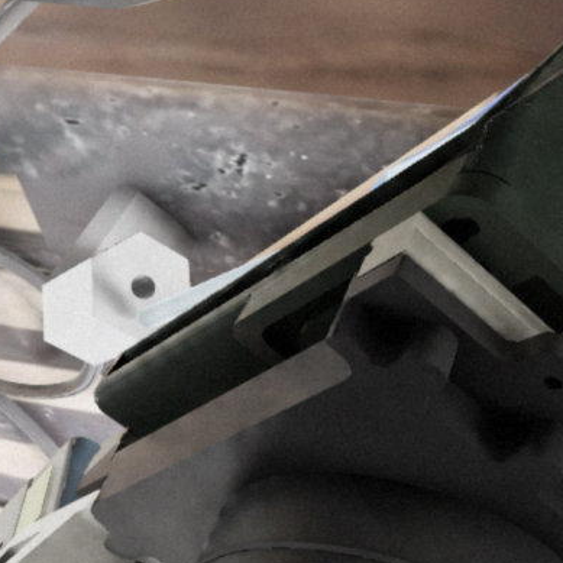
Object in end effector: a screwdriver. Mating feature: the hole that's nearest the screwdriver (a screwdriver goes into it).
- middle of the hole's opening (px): (143, 287)
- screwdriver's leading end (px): (146, 318)
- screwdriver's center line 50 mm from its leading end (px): (219, 287)
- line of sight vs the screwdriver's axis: 26.8°
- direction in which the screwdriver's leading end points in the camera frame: [-0.68, 0.28, 0.67]
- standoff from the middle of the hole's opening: 6.2 mm
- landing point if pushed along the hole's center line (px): (138, 321)
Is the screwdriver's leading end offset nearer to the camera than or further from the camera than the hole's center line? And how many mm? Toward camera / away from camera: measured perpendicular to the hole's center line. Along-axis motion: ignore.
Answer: nearer, 6.8 mm
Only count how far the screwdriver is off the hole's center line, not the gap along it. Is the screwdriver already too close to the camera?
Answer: Yes
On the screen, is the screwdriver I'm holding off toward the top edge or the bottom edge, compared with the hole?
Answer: bottom
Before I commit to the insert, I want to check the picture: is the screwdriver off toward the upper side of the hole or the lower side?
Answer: It's off toward the lower side in the picture.
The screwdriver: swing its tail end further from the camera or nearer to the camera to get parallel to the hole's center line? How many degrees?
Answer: nearer, 0.4°
